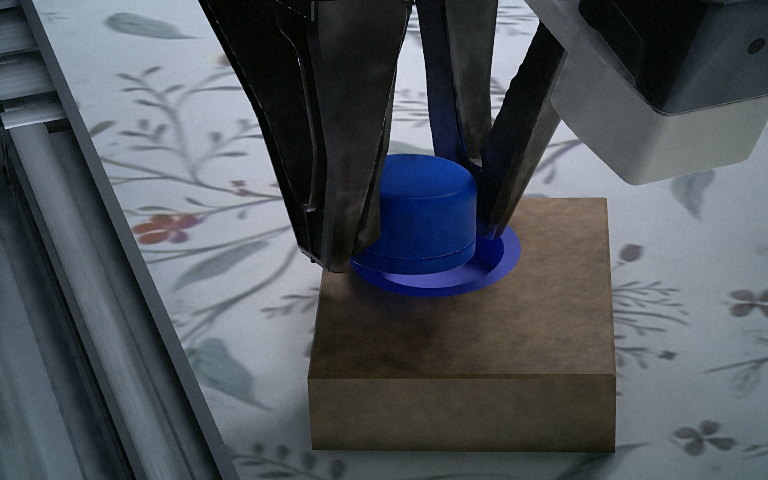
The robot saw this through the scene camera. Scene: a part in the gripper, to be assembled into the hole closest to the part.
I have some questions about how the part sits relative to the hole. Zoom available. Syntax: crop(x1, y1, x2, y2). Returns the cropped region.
crop(250, 60, 570, 380)
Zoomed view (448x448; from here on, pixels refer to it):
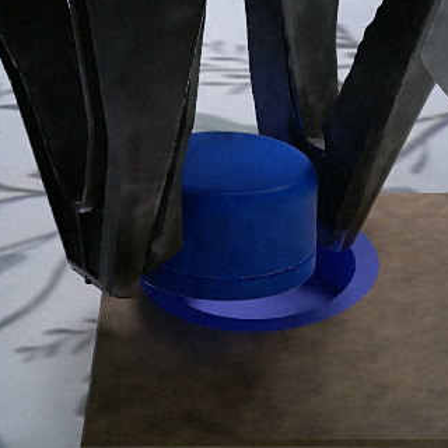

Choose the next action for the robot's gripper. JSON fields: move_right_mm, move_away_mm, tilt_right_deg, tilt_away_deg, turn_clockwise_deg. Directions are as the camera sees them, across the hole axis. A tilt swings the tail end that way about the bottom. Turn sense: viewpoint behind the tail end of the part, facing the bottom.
{"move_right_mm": 5.9, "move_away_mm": 6.6, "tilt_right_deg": -4, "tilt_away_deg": -7, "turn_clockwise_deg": 0}
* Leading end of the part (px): (221, 261)
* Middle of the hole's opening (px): (257, 265)
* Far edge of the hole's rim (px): (255, 215)
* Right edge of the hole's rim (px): (355, 262)
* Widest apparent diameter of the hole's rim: 196 px
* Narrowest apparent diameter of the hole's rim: 104 px
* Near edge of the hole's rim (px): (260, 319)
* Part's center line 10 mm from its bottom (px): (223, 204)
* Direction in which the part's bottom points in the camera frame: [-0.03, 0.91, 0.41]
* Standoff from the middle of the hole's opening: 5 mm
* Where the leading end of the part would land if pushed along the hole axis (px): (222, 288)
